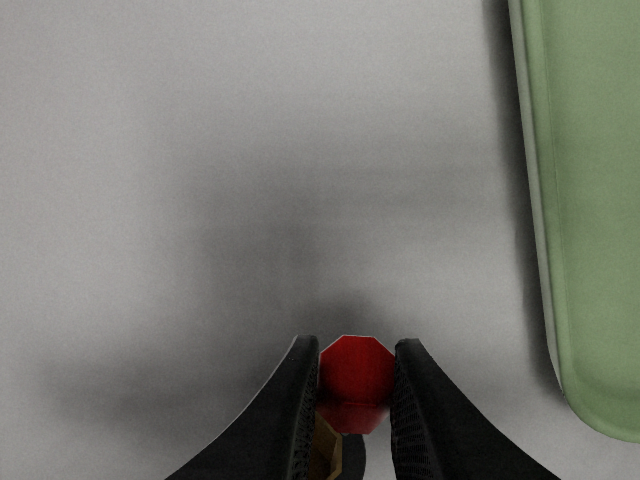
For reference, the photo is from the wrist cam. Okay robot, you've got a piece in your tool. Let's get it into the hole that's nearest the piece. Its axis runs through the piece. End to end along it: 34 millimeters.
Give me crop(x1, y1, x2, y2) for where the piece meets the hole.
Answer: crop(170, 220, 430, 480)
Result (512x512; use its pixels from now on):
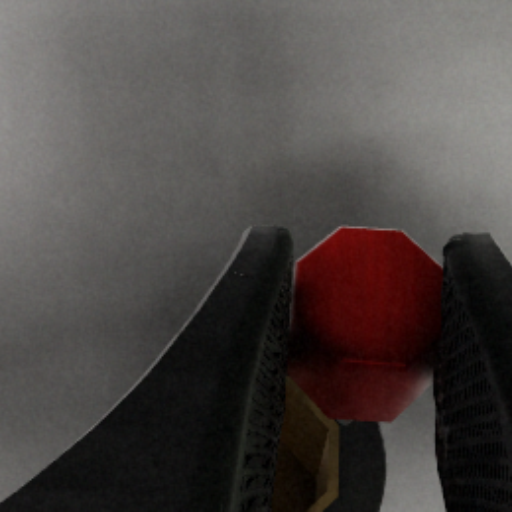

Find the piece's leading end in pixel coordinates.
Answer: (344, 417)

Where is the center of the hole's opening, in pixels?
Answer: (255, 454)

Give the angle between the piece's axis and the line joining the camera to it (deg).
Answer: 22°

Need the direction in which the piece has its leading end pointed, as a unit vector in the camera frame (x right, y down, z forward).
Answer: [-0.05, 0.67, 0.74]

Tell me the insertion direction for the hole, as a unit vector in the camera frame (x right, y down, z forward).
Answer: [-0.07, 0.67, 0.74]

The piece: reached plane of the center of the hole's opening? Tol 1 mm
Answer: No

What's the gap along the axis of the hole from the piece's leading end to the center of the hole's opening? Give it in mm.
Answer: 15 mm

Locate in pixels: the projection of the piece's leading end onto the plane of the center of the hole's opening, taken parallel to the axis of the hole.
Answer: (333, 458)

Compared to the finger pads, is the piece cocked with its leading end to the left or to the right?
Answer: Left
